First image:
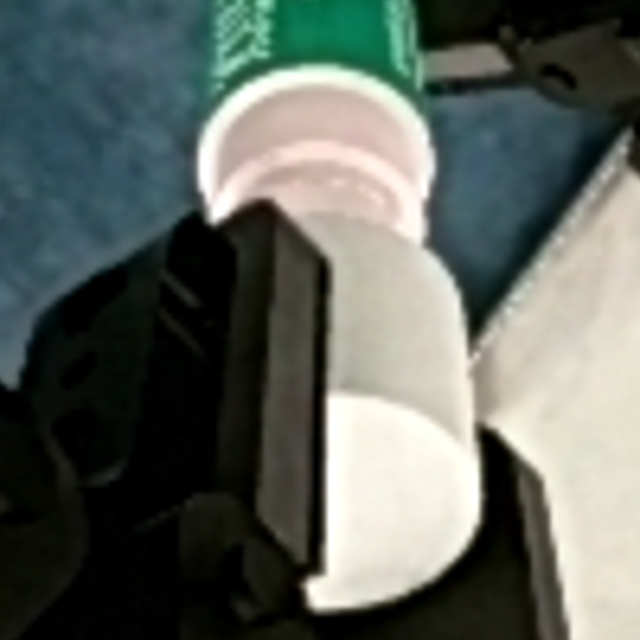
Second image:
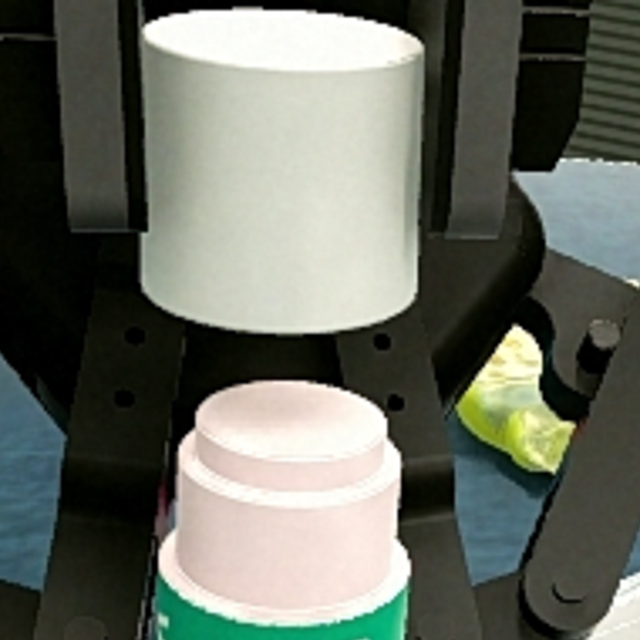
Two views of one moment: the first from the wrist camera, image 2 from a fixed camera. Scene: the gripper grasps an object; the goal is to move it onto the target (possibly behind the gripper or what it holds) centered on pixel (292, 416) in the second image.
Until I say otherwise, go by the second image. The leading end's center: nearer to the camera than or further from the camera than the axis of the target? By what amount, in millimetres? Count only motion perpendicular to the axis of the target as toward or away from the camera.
Further, 1.2 mm

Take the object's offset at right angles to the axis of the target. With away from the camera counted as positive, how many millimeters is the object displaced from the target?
1.2 mm

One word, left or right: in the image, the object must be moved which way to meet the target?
right

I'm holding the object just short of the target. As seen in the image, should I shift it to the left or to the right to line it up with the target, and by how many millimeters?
To the right, 1.7 mm

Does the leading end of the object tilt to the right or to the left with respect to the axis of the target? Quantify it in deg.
Right, 1°

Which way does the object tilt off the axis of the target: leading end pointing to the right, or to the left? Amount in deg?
Right, 1°
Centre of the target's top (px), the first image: (317, 259)
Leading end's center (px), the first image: (320, 327)
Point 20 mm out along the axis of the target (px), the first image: (320, 392)
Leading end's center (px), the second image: (280, 286)
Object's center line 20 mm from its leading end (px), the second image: (283, 78)
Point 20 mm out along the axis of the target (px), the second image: (300, 223)
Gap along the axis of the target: 13.2 mm
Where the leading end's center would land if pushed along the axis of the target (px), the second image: (276, 410)
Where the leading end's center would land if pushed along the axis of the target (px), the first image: (318, 243)
